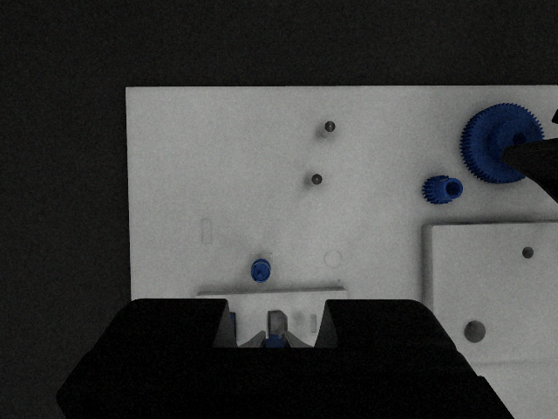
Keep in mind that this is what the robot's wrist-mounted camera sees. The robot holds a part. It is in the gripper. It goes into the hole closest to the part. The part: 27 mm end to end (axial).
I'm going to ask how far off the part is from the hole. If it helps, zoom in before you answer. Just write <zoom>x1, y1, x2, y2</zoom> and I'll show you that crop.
<zoom>230, 300, 330, 400</zoom>
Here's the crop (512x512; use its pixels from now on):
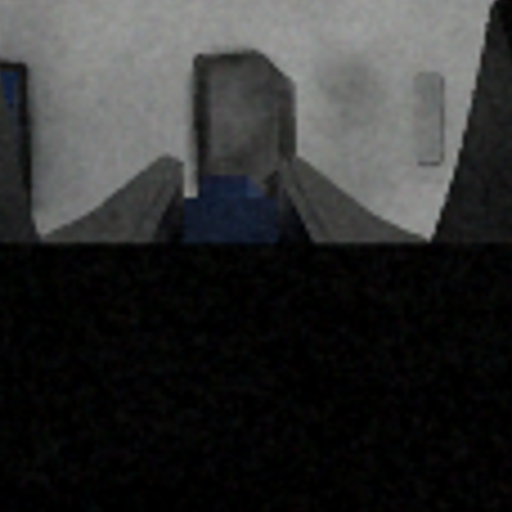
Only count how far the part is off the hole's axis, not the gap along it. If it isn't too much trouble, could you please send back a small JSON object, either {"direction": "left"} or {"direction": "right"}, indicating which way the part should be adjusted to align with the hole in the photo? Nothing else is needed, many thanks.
{"direction": "right"}
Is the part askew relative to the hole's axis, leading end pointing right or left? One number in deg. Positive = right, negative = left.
1
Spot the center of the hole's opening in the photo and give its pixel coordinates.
(245, 131)
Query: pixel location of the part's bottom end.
(232, 243)
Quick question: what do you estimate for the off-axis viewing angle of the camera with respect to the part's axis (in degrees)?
27 degrees
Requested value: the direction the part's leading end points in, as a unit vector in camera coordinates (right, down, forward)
[-0.02, 0.02, 1.00]
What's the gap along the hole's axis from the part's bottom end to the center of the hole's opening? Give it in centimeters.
3.09 cm
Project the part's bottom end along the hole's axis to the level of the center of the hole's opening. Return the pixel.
(227, 131)
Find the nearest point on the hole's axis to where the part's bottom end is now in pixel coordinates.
(254, 243)
